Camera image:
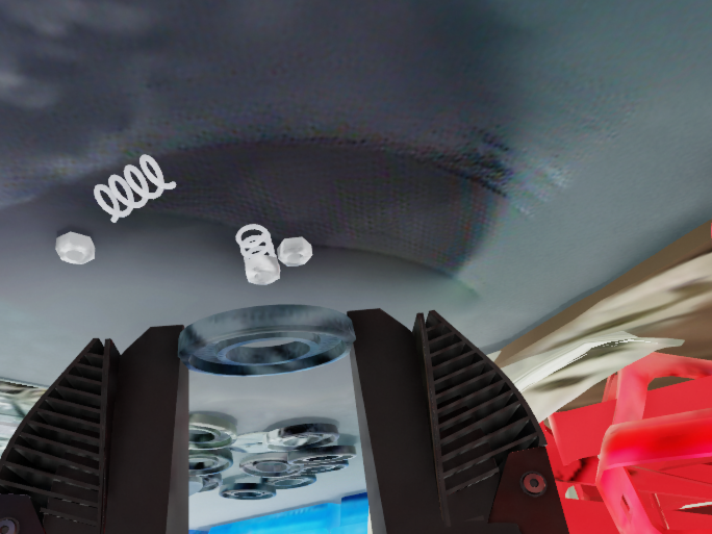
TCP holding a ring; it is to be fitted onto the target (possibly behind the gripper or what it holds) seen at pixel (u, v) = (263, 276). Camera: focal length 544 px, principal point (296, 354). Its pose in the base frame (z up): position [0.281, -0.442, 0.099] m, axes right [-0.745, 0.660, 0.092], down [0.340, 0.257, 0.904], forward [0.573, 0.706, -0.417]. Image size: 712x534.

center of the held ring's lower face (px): (266, 335)
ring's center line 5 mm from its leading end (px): (268, 352)
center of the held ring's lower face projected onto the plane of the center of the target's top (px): (262, 281)
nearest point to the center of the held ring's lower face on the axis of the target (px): (268, 331)
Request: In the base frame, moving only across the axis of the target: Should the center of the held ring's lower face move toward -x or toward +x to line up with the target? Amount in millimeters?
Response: 2.0 mm -x
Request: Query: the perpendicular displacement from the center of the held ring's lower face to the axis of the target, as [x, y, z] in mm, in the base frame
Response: [-2.0, -1.4, 0.0]
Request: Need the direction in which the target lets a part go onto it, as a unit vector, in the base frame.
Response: [0.00, 0.00, -1.00]
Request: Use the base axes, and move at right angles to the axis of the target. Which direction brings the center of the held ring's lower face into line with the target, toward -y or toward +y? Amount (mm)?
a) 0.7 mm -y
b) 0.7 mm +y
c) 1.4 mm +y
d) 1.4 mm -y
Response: d
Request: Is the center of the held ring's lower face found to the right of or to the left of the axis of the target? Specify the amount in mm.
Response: 0.5 mm left
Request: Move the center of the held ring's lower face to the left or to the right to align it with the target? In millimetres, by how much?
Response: 0.5 mm right
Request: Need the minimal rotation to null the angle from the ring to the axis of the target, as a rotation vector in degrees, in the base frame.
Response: [8, -6, 0]
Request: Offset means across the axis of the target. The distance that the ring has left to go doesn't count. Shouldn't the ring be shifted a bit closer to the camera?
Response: Yes
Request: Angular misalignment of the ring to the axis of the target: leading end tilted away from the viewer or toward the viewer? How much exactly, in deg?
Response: 9.9° toward
